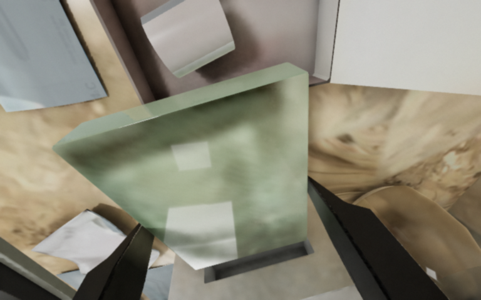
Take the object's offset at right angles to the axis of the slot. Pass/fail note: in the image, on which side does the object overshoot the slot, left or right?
Left

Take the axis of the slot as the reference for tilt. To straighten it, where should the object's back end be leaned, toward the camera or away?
It should be leaned away from the camera.

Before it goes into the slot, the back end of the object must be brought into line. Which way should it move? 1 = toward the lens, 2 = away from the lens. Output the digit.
2

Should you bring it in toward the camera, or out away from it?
In toward the camera

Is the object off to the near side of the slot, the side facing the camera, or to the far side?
far

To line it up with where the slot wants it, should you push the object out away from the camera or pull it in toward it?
Pull in
